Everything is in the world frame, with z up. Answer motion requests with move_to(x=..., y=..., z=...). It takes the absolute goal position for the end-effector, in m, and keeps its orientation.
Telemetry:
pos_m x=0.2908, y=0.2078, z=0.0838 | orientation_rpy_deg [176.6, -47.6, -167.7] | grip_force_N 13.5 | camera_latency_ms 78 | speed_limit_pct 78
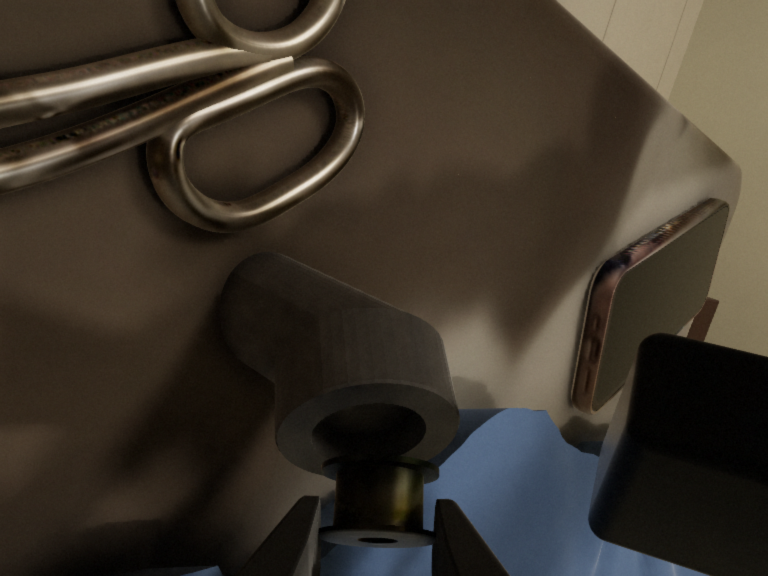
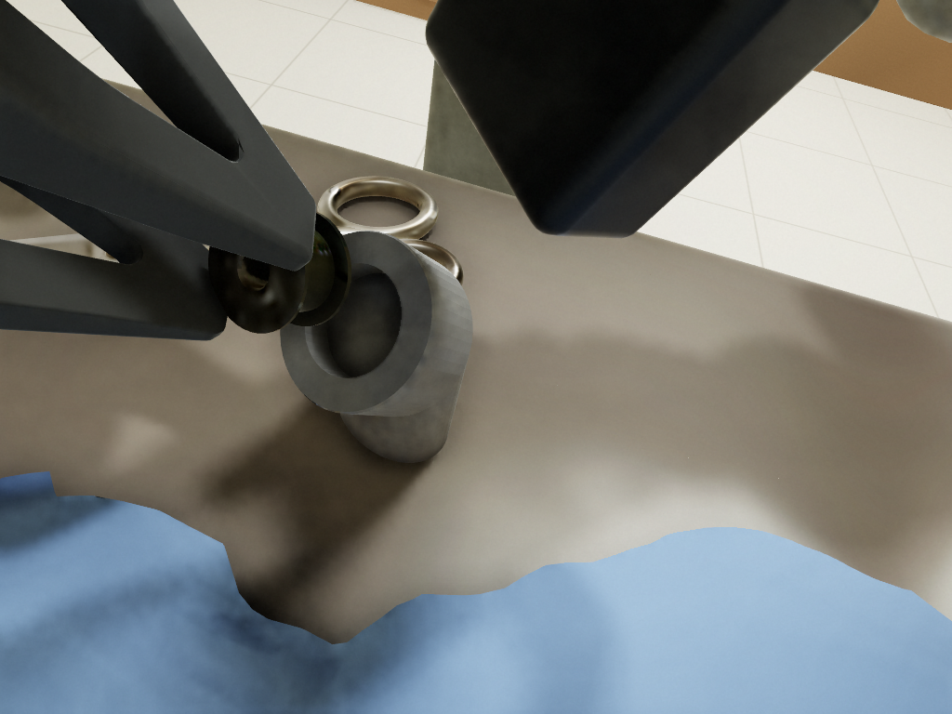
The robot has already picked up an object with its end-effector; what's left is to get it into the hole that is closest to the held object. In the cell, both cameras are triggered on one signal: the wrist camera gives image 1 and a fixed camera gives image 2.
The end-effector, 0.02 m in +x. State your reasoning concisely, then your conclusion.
Now at x=0.2908, y=0.2078, z=0.0838
Move by x=0.0200, y=0.0000, z=0.0000
x: 0.2908 + 0.0200 = 0.3108
y: 0.2078 + 0.0000 = 0.2078
z: 0.0838 + 0.0000 = 0.0838
Answer: move_to(x=0.3108, y=0.2078, z=0.0838)

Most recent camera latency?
78 ms
